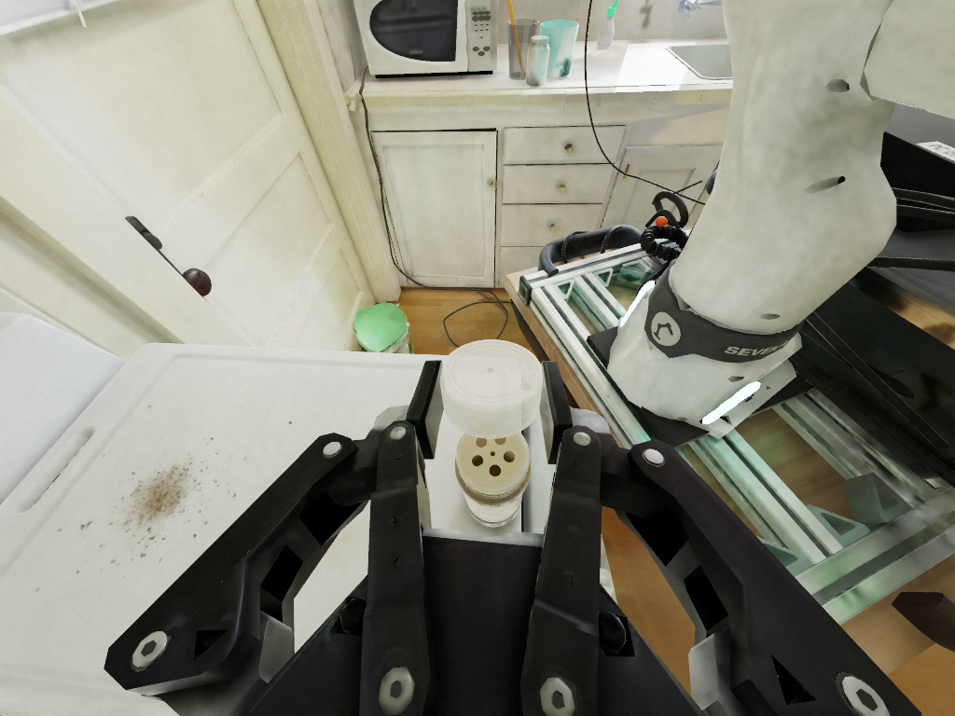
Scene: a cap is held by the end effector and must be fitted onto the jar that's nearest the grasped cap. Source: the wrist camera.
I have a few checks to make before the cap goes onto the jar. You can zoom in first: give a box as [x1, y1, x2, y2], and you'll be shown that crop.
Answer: [400, 270, 650, 520]
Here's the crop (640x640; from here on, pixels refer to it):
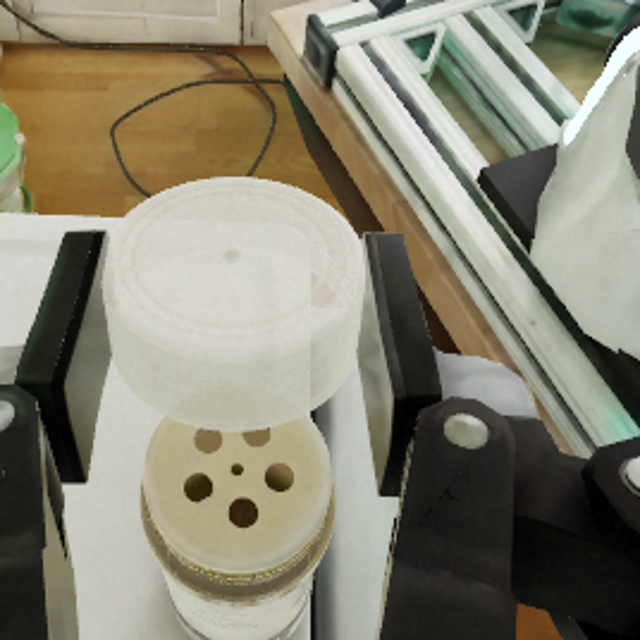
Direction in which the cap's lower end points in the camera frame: [0.04, 0.76, 0.64]
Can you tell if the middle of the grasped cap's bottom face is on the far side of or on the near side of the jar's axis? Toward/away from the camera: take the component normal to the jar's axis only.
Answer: Far side
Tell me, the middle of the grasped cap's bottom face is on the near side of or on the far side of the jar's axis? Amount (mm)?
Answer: Far side, 12.0 mm
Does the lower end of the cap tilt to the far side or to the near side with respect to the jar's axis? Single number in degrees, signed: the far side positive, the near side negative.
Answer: -13.9
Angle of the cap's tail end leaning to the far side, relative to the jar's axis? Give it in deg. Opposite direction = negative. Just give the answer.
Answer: 13.9
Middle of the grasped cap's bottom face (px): (233, 328)
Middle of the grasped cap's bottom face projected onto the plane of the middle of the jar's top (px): (234, 414)
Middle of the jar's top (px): (237, 468)
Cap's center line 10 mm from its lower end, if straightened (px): (232, 300)
